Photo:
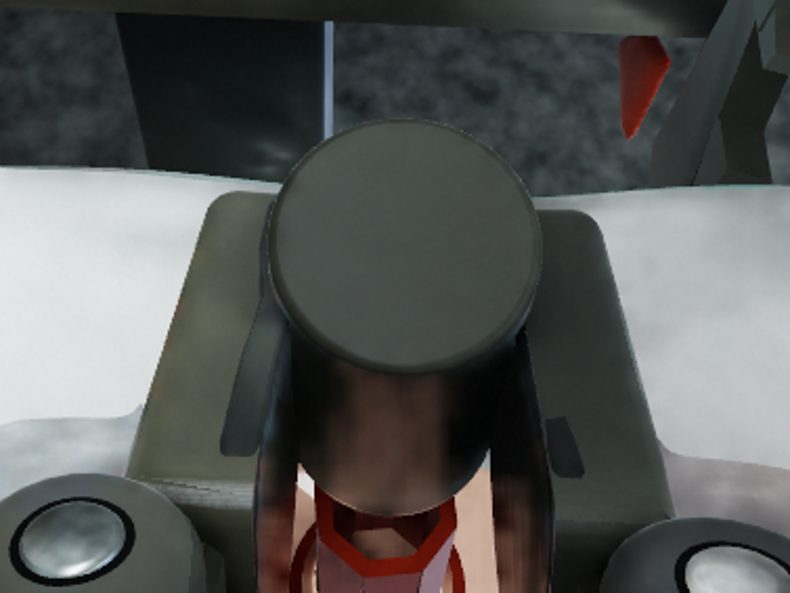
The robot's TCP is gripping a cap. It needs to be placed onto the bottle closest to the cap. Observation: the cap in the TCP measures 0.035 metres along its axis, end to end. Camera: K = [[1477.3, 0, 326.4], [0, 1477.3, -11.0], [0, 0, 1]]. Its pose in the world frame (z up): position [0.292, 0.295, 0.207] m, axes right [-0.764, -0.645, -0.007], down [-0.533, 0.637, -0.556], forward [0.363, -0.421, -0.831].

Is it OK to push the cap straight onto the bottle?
No. Shift the cap 4.2 mm toward the camera. Then push it straight on.

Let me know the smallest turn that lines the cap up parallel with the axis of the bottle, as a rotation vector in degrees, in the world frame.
[1, 0, 0]

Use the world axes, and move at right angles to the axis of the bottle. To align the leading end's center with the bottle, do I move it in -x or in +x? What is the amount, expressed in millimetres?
-x, 2.6 mm

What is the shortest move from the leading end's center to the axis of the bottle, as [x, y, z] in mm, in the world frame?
[-2.6, 3.3, 0.0]

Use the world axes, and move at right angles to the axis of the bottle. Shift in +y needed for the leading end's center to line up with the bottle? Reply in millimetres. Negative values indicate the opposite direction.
3.3

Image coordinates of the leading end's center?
(389, 409)

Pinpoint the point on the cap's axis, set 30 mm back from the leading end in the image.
(402, 265)

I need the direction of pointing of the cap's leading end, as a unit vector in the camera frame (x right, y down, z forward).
[0.01, 0.54, 0.84]

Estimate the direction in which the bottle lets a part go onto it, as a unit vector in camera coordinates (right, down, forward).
[0.01, 0.56, 0.83]

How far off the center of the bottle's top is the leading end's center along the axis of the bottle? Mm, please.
Hard to tell when looking along the axis: roughly 1 to 15 mm. A side view would help.

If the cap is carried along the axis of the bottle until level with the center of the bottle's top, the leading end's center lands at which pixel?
(386, 452)
